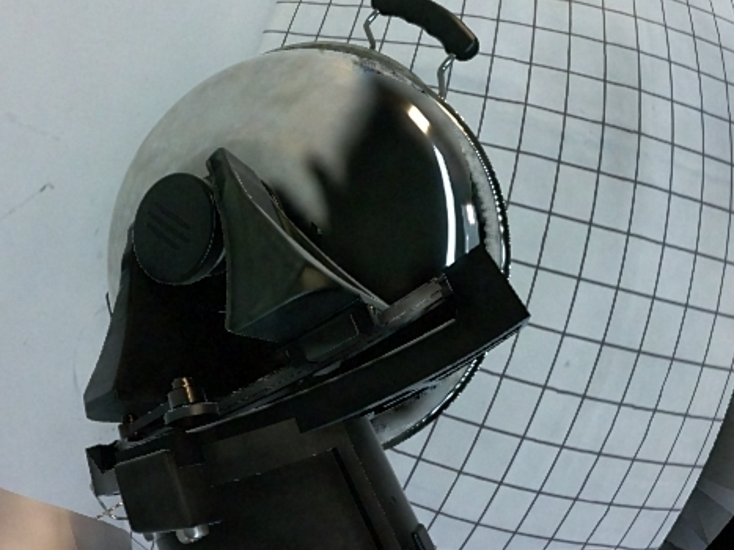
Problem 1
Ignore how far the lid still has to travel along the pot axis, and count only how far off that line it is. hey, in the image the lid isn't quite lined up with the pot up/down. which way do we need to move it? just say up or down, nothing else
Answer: up
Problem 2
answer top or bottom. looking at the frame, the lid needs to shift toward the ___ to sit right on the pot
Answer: top
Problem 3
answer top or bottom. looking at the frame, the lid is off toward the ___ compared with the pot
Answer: bottom
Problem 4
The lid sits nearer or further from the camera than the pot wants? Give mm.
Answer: Nearer, 34.2 mm.
